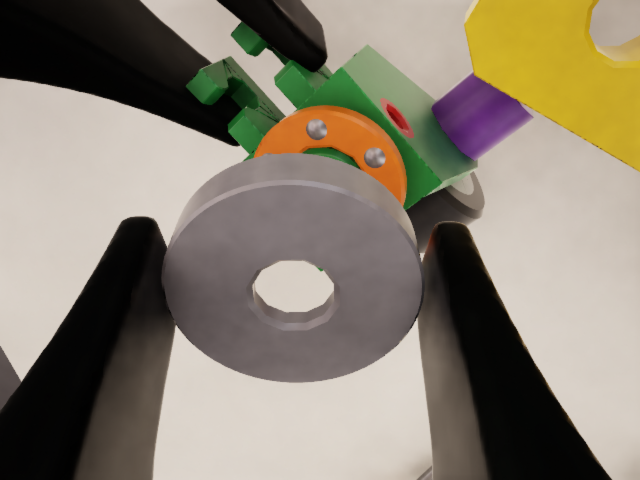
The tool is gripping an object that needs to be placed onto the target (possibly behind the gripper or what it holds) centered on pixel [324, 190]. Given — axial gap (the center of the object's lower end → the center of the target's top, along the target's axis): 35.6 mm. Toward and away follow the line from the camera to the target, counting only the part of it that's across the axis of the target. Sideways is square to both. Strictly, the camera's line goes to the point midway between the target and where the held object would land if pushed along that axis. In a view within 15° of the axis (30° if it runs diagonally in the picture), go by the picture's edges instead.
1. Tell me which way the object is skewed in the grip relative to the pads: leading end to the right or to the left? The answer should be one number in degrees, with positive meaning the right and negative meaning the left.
0
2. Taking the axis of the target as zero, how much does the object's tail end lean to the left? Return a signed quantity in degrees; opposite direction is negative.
-16
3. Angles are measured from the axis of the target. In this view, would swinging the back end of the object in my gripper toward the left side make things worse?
No
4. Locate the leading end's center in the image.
[295, 261]
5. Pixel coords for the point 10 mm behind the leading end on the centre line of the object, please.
[293, 295]
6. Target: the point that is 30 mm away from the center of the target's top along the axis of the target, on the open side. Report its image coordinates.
[289, 245]
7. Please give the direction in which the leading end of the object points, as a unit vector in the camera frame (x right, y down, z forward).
[0.00, -0.57, 0.82]
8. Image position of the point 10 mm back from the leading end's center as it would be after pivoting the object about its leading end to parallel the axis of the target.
[280, 288]
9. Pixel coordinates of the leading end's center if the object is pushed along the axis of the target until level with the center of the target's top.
[335, 192]
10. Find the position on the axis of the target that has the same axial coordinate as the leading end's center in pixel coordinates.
[281, 258]
